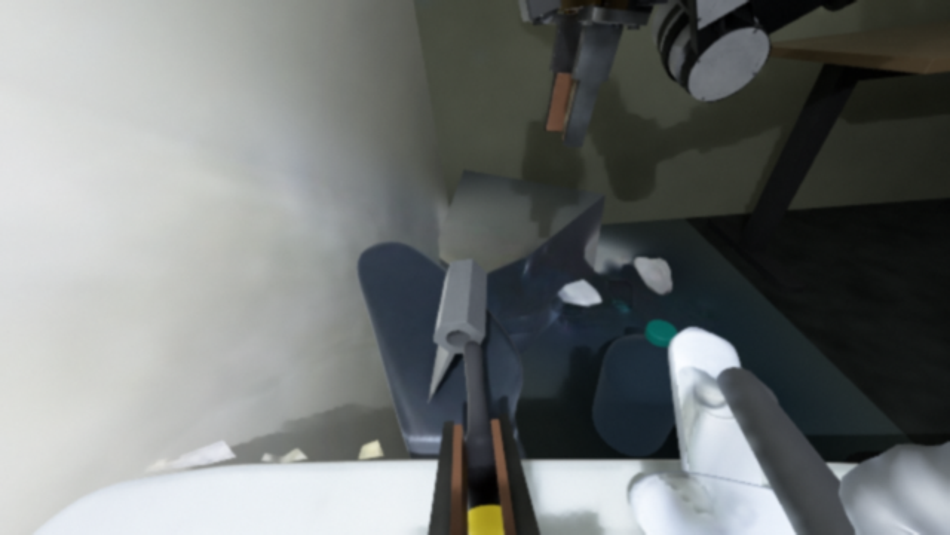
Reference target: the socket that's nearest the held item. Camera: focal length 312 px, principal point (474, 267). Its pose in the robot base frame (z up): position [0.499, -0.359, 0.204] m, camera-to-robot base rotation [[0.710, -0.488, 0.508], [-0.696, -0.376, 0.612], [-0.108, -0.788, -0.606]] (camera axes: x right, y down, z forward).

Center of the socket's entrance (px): (458, 339)
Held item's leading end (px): (471, 343)
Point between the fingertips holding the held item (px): (478, 436)
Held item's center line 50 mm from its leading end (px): (480, 448)
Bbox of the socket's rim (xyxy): [445, 330, 471, 347]
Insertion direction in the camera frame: [0.05, -0.61, 0.79]
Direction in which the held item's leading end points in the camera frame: [-0.07, -0.62, 0.78]
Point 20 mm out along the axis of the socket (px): (454, 373)
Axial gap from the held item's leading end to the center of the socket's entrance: 1 mm
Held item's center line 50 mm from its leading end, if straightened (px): (464, 448)
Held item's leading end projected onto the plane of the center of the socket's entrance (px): (472, 341)
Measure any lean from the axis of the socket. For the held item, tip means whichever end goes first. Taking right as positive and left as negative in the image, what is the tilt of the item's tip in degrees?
-7°
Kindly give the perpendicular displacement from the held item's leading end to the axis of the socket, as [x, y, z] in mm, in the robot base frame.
[-4.5, 4.8, 2.4]
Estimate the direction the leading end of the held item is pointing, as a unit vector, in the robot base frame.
[0.65, 0.76, 0.02]
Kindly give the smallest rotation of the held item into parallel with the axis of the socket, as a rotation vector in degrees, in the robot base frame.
[-1, 1, -7]
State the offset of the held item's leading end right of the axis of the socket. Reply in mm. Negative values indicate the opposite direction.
+7
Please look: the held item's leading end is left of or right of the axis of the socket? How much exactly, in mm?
Right, 7 mm
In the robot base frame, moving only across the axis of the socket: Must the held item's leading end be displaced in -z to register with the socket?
No
